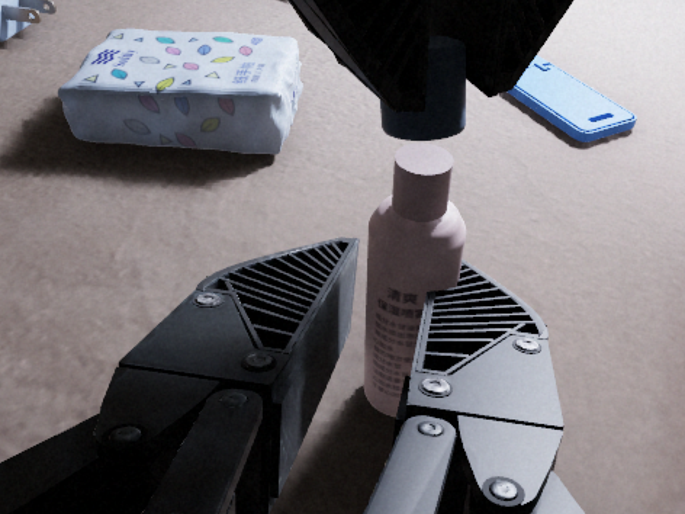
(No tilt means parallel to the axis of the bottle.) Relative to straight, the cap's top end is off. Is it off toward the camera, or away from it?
away

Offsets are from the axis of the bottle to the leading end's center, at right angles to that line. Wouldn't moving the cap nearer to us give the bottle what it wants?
No

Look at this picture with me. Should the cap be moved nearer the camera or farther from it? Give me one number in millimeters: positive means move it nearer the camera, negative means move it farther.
-3.9 mm

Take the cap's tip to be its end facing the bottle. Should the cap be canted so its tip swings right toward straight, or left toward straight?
Left

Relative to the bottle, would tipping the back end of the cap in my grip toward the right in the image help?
Yes

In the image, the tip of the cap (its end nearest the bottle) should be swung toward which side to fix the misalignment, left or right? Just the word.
left
